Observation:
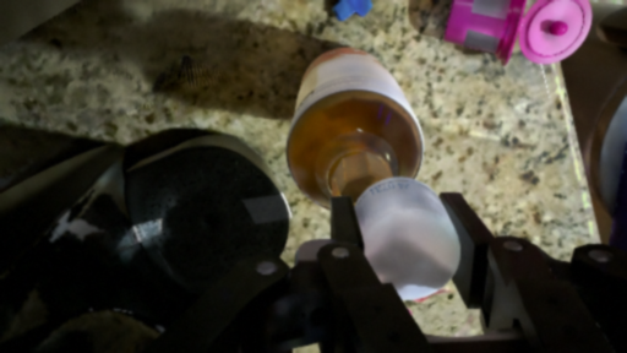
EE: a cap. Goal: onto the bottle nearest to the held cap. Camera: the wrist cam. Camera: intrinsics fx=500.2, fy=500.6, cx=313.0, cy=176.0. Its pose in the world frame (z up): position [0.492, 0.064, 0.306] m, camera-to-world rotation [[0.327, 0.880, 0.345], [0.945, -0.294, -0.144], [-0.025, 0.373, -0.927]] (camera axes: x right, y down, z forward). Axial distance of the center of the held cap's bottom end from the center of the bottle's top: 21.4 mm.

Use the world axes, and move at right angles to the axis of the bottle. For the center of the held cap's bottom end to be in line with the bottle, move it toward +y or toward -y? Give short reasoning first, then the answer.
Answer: Move to the right ≈ -9.1 mm, along [0.08, 1.00, 0.00]
Move away from the viewer ≈ 1.9 mm, along [1.00, -0.08, 0.00]
y: -9.1 × 1.0 + 1.9 × -0.08 = -9.3 mm
So: -y

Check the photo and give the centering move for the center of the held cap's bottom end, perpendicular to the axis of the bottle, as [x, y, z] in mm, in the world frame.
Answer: [1.1, -9.2, 0.0]

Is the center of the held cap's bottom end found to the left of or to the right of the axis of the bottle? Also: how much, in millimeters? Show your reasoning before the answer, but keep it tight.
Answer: Leading end at [397, 220], bottle at [367, 203]
Gap along the axis ≈ 21.4 mm
Pushed straight on, it lands at [390, 193]
Its miss has a component of 24.8 px to the right
Scale that way ≈ 2.72 px/mm
Offset = 24.8 / 2.72 = 9.1 mm
So: right, 9.1 mm

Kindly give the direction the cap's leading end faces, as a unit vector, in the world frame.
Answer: [0.02, 0.01, -1.00]

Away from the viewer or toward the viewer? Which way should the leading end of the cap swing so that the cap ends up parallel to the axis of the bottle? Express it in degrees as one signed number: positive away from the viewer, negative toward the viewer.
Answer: -1

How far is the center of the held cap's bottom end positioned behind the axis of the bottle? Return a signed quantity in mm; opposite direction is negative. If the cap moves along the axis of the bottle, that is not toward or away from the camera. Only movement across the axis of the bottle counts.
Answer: -1.9

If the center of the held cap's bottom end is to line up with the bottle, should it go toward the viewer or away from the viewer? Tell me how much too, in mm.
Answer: away, 1.9 mm

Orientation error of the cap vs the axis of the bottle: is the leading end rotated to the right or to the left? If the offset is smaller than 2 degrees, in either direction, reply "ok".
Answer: ok

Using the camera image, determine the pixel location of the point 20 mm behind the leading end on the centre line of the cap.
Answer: [405, 250]

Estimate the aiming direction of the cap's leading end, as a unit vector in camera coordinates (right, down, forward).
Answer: [0.04, -0.36, 0.93]

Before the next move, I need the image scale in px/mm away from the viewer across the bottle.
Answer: 2.4

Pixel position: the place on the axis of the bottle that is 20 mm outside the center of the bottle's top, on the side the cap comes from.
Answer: [371, 228]
